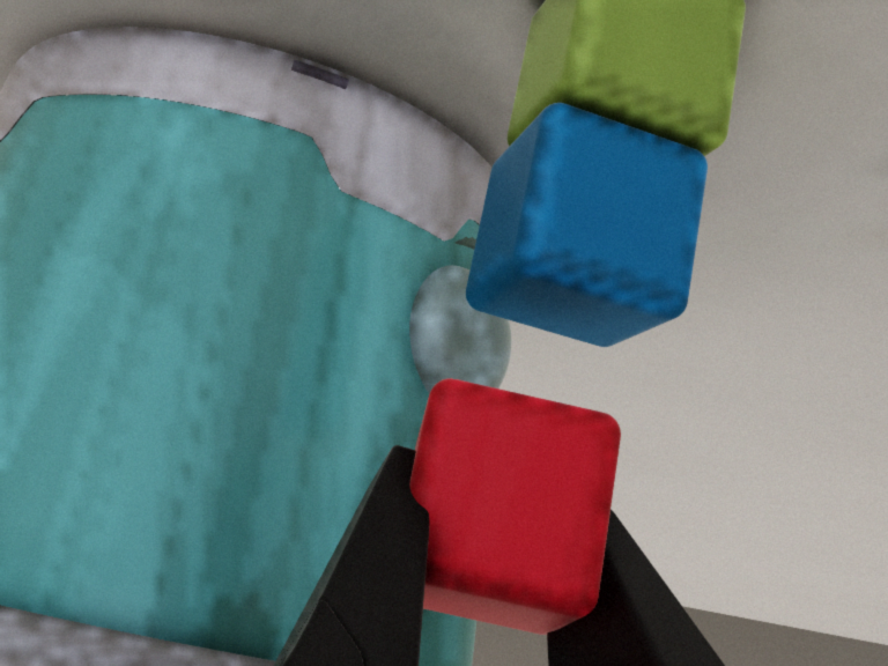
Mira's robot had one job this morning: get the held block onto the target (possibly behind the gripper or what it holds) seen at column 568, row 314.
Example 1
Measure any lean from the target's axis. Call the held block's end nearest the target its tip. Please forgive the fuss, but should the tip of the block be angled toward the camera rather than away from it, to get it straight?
Yes
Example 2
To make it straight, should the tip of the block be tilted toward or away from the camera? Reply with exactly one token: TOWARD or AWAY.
TOWARD
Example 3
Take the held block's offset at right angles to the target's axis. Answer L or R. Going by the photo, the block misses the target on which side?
L
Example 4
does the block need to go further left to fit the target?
no
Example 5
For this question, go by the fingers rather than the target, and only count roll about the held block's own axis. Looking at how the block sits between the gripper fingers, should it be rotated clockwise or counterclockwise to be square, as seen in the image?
Clockwise
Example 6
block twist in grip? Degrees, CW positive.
-14°
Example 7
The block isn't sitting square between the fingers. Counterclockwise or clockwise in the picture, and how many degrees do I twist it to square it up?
Clockwise, 14°
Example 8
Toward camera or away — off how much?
4.9 mm toward the camera.
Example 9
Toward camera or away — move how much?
4.9 mm away from the camera.
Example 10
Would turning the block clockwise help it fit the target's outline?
Yes.
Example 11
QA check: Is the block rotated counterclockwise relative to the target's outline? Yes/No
Yes
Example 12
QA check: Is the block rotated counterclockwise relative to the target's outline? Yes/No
Yes
